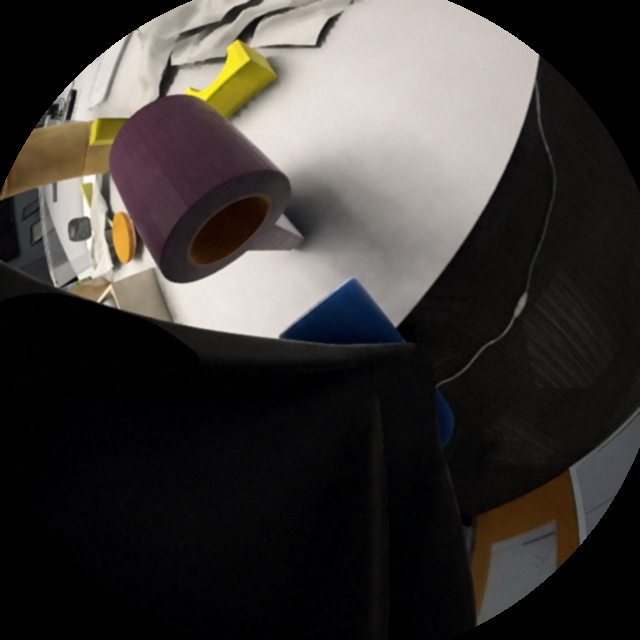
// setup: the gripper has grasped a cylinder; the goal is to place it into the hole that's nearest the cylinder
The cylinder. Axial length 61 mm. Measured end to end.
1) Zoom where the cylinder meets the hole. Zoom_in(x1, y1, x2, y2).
zoom_in(140, 110, 400, 370)
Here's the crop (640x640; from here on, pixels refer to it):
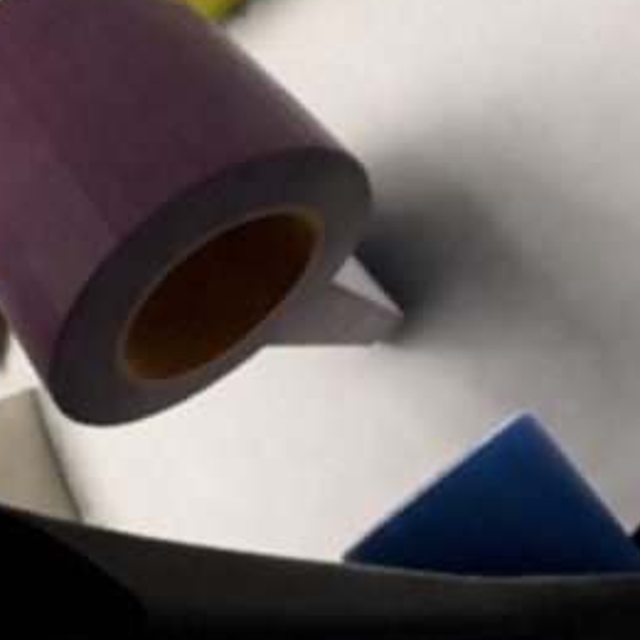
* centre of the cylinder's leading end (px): x=429, y=481
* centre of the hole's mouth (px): x=223, y=302
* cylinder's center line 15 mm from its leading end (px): x=505, y=575
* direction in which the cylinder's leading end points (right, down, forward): [-0.63, -0.77, -0.09]
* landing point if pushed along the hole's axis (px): x=255, y=268
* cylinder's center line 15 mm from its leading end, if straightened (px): x=505, y=575

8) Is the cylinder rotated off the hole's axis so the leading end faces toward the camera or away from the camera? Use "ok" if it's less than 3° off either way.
ok

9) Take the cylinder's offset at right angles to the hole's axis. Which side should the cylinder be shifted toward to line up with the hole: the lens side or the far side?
the far side
